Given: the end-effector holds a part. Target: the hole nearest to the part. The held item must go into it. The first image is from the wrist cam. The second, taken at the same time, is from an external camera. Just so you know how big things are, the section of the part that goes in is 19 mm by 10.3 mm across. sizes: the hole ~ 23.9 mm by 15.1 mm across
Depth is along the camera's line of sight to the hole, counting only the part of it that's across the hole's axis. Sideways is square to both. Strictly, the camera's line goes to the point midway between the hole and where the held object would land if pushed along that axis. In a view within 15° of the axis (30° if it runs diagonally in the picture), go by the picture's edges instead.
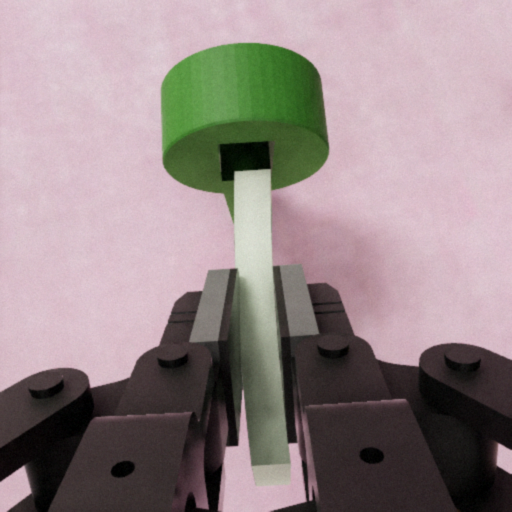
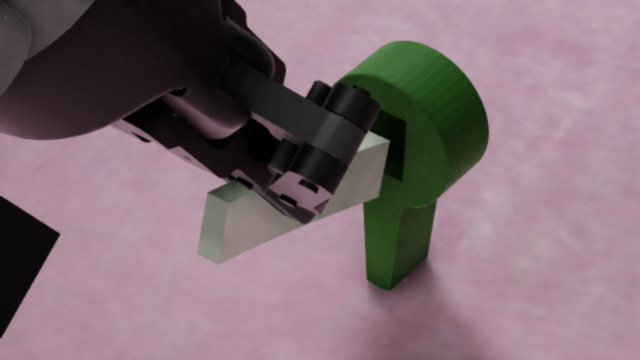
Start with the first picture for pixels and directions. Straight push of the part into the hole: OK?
No. Swing the part's tail end 18° further from the camera, pivoting on its leading end. Turn it 2° clockwise, as seen from its tail end. Then guide it straight in.
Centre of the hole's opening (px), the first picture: [246, 162]
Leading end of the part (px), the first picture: [254, 193]
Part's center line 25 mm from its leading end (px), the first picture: [258, 267]
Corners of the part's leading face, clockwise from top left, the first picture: [234, 171], [270, 168], [272, 212], [239, 214]
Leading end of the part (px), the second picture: [371, 163]
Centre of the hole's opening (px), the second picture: [384, 142]
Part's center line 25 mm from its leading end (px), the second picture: [322, 183]
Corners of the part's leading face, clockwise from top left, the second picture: [363, 128], [390, 140], [378, 197], [352, 185]
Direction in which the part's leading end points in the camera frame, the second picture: [0.59, -0.24, 0.77]
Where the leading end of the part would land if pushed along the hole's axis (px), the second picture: [388, 148]
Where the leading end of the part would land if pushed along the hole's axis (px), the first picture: [251, 164]
